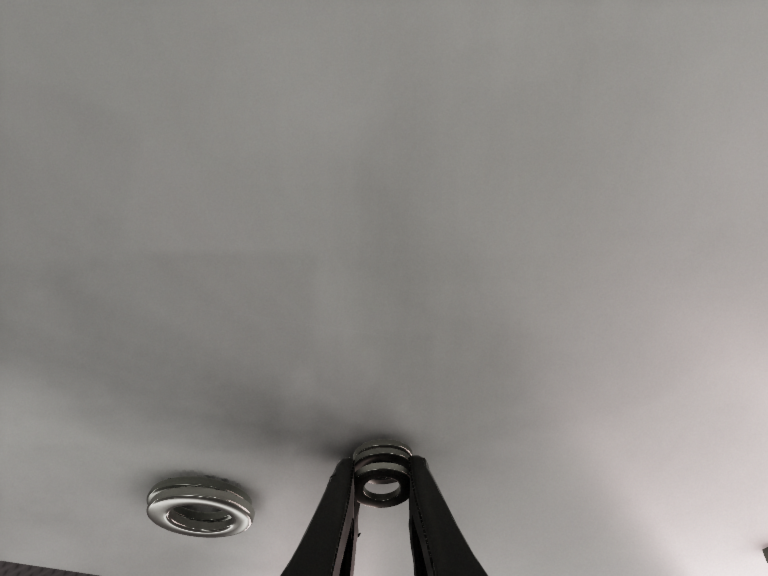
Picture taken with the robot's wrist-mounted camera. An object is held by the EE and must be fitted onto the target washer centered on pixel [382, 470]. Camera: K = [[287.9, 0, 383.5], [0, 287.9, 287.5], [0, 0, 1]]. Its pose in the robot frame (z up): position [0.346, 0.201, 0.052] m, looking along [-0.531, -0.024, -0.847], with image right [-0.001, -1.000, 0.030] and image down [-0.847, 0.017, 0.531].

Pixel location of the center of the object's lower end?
(381, 482)
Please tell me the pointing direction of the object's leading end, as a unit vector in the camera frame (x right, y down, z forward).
[-0.03, -0.42, 0.90]
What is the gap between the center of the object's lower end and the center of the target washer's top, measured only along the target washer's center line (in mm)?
4 mm
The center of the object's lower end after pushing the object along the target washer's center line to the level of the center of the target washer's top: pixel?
(381, 467)
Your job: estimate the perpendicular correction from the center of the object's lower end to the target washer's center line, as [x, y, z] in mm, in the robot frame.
[-1.9, -0.3, 0.0]
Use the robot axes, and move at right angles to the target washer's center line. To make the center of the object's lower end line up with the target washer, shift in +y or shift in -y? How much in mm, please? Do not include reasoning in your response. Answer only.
0 mm
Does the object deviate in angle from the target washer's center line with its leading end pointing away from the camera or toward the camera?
away
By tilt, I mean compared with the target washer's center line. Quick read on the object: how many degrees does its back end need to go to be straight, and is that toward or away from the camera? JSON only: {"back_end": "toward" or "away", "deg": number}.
{"back_end": "away", "deg": 7}
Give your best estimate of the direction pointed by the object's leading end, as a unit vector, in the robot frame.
[-0.12, 0.00, -0.99]
